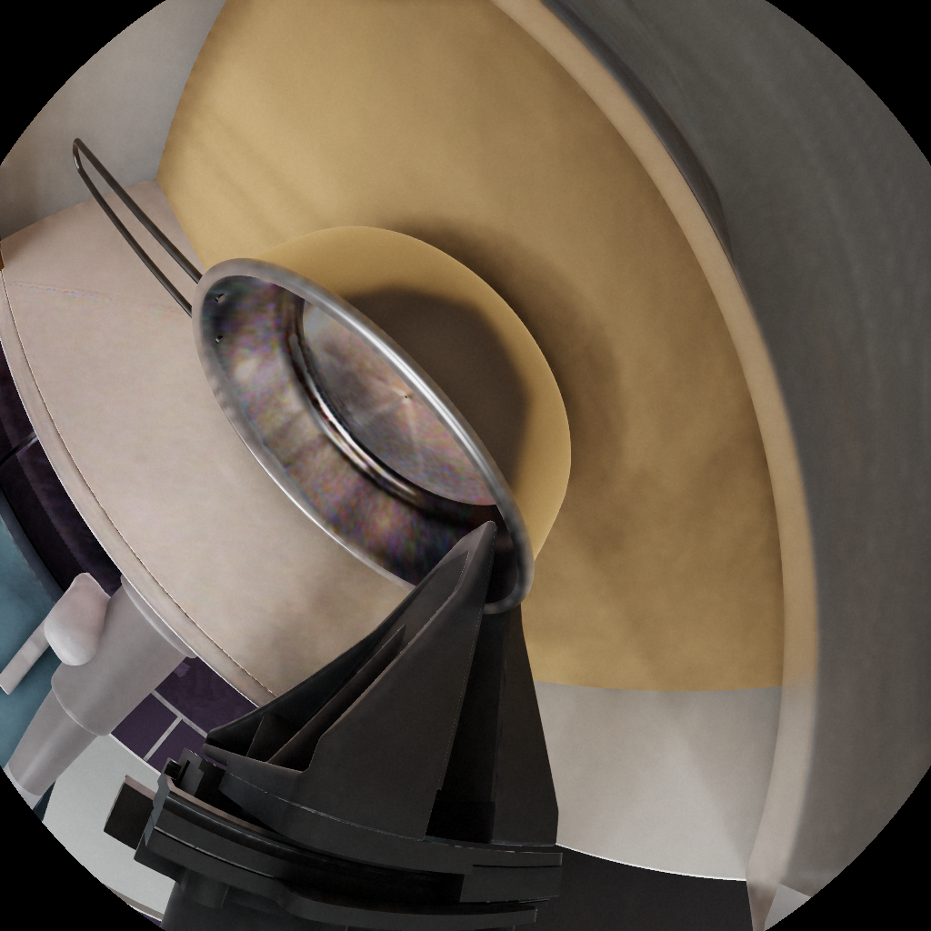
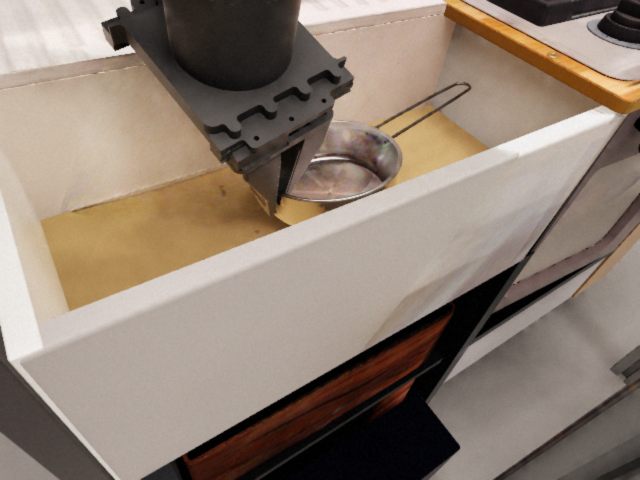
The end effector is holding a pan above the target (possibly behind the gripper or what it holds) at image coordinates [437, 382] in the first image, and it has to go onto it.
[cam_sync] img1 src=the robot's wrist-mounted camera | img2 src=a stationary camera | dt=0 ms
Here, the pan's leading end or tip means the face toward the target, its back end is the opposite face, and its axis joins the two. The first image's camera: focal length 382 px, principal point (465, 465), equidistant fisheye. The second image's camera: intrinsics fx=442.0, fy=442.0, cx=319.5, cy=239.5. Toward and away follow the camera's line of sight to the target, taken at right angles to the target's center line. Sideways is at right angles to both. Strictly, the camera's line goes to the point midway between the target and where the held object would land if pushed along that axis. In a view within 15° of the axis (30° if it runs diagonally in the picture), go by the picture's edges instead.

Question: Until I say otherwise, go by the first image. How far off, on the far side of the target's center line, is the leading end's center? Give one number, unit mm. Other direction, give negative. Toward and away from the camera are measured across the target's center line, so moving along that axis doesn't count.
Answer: 0.2
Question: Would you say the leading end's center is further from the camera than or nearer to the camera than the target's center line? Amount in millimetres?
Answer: further, 0.2 mm
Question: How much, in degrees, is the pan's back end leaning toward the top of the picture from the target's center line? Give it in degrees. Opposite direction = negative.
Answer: -4
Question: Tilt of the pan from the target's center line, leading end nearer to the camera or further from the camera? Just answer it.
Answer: nearer
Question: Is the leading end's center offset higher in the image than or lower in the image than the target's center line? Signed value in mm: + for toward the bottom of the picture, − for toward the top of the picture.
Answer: -2.3
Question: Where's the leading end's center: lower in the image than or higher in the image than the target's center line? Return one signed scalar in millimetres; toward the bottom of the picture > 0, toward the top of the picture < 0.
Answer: -2.3
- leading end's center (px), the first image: (408, 394)
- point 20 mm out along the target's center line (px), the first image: (395, 416)
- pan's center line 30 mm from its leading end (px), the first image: (328, 472)
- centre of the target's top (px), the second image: (324, 206)
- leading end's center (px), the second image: (328, 193)
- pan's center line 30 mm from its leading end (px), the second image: (326, 157)
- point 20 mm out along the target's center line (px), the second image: (327, 185)
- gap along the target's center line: 11.9 mm
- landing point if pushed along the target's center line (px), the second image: (327, 205)
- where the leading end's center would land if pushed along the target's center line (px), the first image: (432, 376)
